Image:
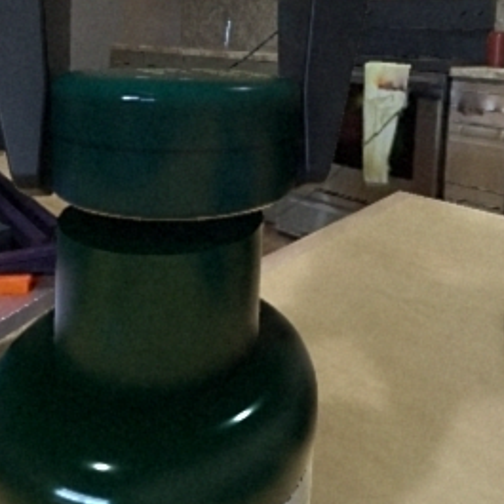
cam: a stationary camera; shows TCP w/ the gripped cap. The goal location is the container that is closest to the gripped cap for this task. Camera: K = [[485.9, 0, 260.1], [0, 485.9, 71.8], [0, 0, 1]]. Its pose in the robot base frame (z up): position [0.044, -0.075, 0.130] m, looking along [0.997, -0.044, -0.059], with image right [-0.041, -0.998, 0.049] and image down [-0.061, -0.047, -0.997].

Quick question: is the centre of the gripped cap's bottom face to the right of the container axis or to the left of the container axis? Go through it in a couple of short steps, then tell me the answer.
Lower end at (178, 180), container at (164, 212)
Gap along the axis ≈ 3.3 mm
Pushed straight on, it lands at (177, 199)
Its miss has a component of 12.1 px to the right
Scale that way ≈ 6.25 px/mm
Offset = 12.1 / 6.25 = 1.9 mm
=> Right

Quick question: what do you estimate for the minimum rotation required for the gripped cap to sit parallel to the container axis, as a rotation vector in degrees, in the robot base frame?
[1, -1, 0]

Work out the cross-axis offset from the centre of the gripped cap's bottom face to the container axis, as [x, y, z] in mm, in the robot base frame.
[-6.3, 1.1, 0.0]

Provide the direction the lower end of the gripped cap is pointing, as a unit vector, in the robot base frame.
[-0.01, -0.01, -1.00]

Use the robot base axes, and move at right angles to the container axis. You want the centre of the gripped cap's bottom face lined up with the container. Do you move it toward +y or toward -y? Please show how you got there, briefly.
Move to the right ≈ -1.9 mm, along [0.13, -0.99, 0.00]
Move away from the viewer ≈ -6.1 mm, along [0.99, 0.13, 0.00]
y: -1.9 × -0.99 + -6.1 × 0.13 = 1.1 mm
=> +y

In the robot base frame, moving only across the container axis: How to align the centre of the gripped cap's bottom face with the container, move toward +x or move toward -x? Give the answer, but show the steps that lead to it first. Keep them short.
Move to the right ≈ -1.9 mm, along [0.13, -0.99, 0.00]
Move away from the viewer ≈ -6.1 mm, along [0.99, 0.13, 0.00]
x: -1.9 × 0.13 + -6.1 × 0.99 = -6.3 mm
=> -x

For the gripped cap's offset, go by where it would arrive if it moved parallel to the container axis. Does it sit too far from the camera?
Yes.

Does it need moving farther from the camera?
No.
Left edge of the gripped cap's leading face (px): (54, 181)
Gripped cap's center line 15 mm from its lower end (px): (180, 91)
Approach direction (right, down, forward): [-0.05, 1.00, 0.06]
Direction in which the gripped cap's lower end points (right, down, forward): [-0.04, 1.00, 0.05]
